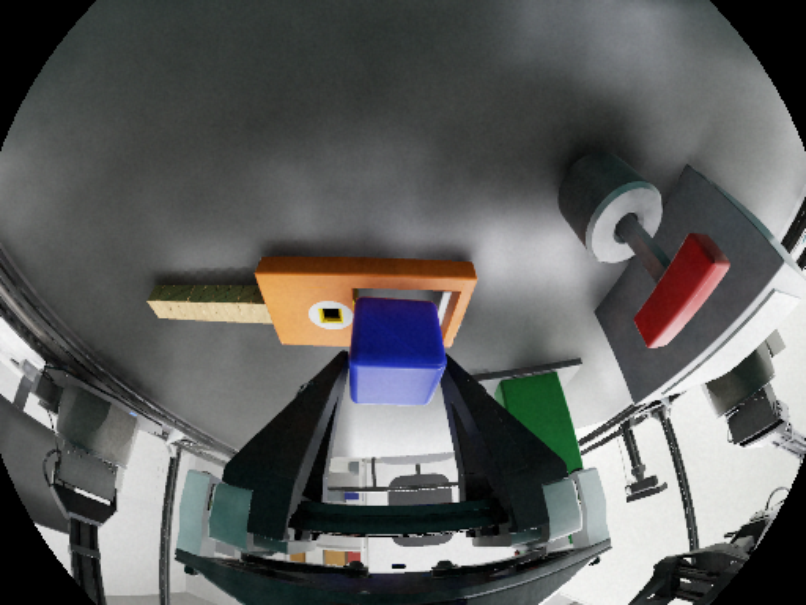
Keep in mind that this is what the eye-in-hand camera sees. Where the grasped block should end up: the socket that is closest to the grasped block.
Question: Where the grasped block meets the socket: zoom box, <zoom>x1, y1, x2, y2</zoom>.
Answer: <zoom>250, 240, 490, 480</zoom>
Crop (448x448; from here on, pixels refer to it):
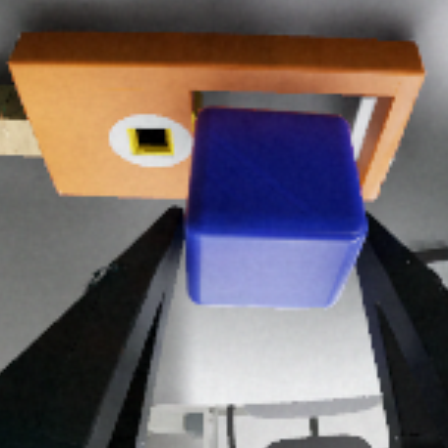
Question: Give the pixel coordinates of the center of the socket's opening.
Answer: [286, 145]
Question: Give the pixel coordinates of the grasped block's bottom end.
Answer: [266, 154]
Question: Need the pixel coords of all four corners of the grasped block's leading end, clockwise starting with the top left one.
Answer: [199, 101], [346, 110], [322, 197], [197, 191]
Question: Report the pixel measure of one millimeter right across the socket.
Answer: 3.4
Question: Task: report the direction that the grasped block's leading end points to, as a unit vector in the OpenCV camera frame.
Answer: [-0.05, -0.68, 0.73]
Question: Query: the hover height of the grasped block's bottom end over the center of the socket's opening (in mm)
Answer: 5.0 mm
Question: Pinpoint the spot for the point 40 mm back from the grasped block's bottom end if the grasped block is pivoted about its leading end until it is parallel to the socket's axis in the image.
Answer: [271, 282]
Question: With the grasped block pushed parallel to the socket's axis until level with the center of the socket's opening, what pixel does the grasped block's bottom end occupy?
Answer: [266, 140]
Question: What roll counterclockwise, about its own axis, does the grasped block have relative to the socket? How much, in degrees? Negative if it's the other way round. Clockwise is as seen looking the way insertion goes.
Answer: -2.5
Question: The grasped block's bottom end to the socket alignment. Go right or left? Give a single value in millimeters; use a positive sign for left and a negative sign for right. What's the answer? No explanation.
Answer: -5.8
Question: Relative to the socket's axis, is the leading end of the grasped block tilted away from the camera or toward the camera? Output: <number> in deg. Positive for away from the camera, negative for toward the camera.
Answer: 6.0
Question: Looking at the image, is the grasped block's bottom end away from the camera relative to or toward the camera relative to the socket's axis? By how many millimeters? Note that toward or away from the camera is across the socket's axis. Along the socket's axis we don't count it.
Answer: Toward, 2.7 mm
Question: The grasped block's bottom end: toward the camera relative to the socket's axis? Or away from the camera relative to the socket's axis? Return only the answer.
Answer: Toward
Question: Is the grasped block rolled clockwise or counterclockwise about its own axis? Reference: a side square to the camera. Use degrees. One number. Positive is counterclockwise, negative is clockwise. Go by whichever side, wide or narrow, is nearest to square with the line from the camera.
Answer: -7.4
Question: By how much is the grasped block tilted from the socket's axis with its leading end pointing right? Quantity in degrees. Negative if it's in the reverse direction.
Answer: 0.0
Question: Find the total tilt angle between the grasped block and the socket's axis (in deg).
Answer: 6.0°
